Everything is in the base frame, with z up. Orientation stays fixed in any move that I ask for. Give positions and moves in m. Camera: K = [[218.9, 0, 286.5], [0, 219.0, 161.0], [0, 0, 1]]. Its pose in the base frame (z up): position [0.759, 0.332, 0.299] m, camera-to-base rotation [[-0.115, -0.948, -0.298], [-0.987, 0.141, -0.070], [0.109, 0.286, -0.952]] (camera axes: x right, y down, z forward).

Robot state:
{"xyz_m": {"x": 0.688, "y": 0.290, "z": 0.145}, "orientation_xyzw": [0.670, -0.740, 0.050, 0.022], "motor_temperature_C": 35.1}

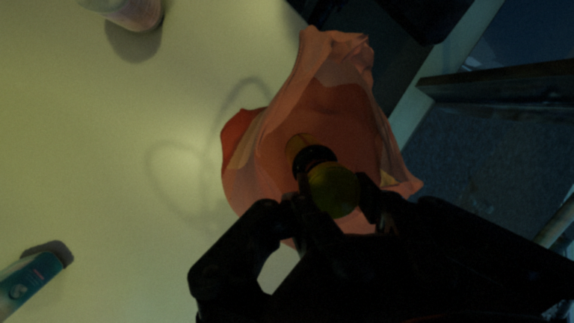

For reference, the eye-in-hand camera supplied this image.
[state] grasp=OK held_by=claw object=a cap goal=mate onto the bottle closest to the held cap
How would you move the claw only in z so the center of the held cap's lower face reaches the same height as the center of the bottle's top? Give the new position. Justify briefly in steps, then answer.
Now at {"x": 0.688, "y": 0.290, "z": 0.145}
Move by {"x": 0.000, "y": 0.000, "z": -0.035}
x: 0.688 + 0.000 = 0.688
y: 0.290 + 0.000 = 0.290
z: 0.145 - 0.035 = 0.110
Answer: {"x": 0.688, "y": 0.290, "z": 0.110}

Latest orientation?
[0.670, -0.740, 0.050, 0.022]

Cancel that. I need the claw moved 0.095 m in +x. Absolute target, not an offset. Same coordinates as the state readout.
{"x": 0.783, "y": 0.290, "z": 0.145}
